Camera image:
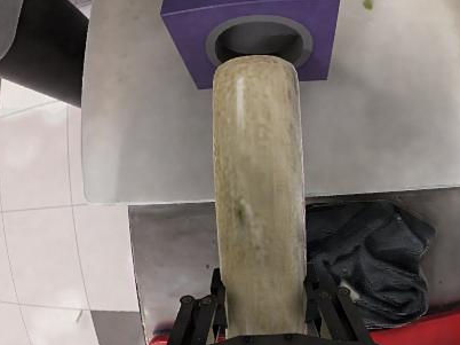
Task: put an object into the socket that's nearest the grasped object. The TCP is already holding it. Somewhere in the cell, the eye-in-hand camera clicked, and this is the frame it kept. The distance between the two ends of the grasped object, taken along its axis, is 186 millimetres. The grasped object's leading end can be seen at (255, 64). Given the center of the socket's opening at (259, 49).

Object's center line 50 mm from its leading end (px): (258, 155)
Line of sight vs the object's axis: 68 deg
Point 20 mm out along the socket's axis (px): (260, 77)
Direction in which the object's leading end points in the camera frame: [-0.04, -1.00, 0.00]
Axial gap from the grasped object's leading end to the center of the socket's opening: 10.4 mm
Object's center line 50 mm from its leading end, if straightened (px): (257, 149)
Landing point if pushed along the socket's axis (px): (254, 50)
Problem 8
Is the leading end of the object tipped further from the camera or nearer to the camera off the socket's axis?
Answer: Nearer
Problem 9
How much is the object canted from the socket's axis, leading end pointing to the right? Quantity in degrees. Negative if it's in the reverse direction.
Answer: 0
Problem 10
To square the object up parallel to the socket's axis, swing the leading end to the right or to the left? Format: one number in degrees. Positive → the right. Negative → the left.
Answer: 0
